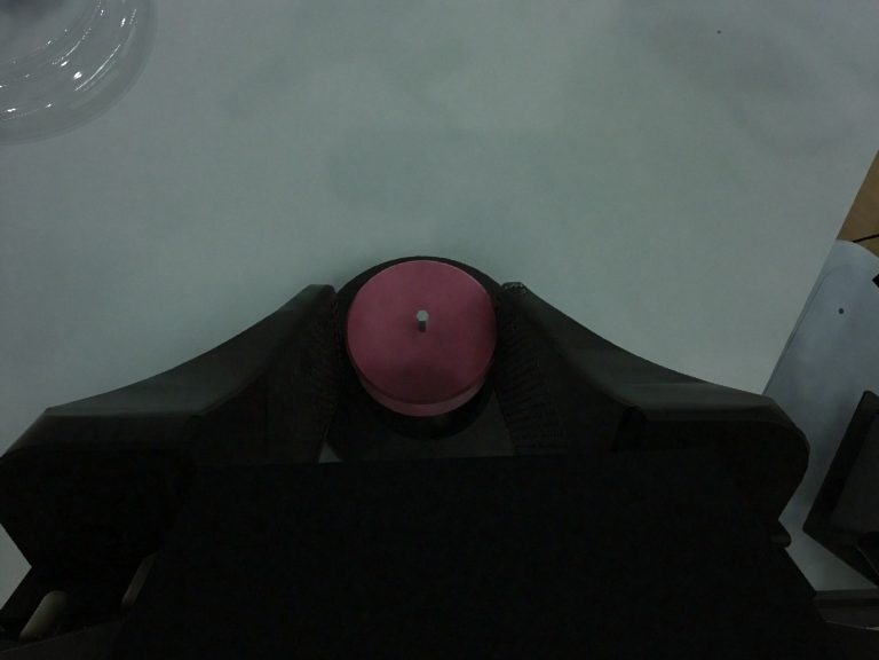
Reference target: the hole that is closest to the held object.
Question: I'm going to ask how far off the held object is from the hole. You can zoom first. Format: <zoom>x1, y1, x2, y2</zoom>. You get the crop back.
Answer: <zoom>270, 170, 610, 510</zoom>
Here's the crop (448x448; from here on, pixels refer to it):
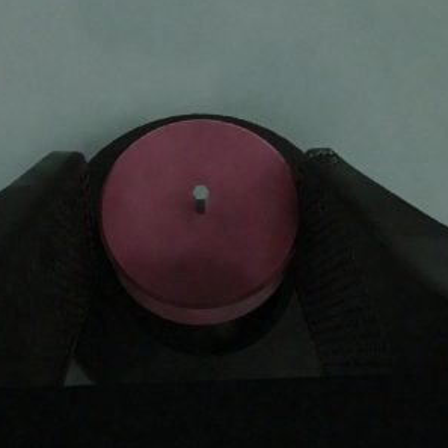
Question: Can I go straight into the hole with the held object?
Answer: No. Swing the held object's back end 8 deg right and 12 deg down in the image, pivoting on its leading end. Move the held object 2.6 mm right and 5.0 mm down in the image. Then push it straight in.
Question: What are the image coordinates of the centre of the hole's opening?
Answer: (208, 264)
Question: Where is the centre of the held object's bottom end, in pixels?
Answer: (201, 233)
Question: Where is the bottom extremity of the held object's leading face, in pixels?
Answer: (200, 325)
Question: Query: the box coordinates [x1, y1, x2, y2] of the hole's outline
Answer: [116, 176, 296, 356]
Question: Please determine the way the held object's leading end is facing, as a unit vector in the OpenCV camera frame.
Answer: [-0.02, 0.38, 0.93]
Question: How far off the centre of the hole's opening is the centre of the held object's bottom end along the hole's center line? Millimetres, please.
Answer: Hard to tell from nearly end-on: probably 1 to 15 mm. A side view would settle it.
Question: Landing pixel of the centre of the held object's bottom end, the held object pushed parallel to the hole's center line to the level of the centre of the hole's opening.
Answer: (196, 240)
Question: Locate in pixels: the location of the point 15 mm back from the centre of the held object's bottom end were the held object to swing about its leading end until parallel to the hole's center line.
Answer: (212, 220)
